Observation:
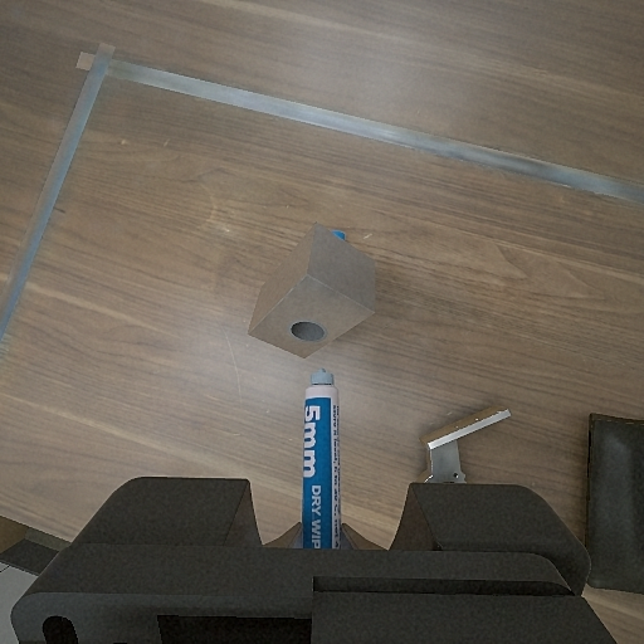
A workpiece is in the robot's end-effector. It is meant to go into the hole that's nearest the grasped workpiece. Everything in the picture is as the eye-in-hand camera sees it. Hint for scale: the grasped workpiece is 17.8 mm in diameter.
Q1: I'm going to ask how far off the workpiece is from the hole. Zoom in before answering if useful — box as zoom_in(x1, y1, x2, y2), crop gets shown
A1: zoom_in(180, 290, 460, 570)
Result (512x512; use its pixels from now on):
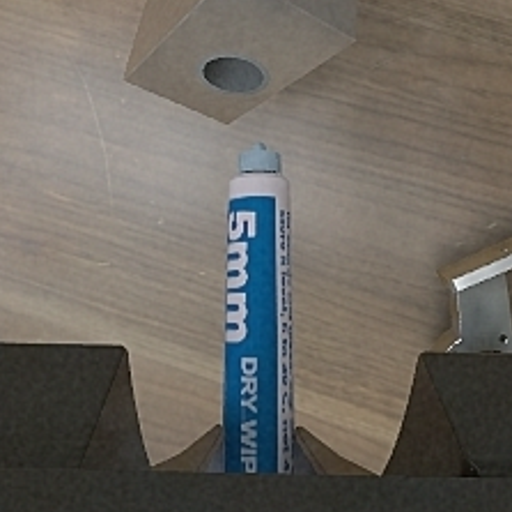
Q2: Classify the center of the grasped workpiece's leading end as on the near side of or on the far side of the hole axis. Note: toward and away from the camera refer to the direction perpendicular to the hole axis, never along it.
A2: Near side
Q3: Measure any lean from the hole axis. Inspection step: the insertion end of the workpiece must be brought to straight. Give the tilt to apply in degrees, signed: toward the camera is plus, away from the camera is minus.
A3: -10.0°
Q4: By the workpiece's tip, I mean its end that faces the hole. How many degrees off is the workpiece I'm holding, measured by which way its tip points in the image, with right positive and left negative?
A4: -6.6°
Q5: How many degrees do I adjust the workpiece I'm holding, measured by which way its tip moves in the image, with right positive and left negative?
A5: 6.6°
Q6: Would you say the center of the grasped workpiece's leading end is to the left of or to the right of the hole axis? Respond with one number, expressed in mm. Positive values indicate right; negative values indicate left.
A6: 11.6
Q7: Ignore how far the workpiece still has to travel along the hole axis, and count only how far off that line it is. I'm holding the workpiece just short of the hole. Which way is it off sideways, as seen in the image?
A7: Right.
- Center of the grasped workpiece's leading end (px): (259, 142)
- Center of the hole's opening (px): (233, 75)
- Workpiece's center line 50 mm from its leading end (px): (259, 327)
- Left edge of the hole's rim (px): (202, 71)
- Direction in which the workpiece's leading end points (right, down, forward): [0.00, -0.90, 0.43]
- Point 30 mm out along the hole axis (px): (220, 152)
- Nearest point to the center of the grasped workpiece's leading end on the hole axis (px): (220, 155)
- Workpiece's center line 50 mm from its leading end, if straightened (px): (238, 323)
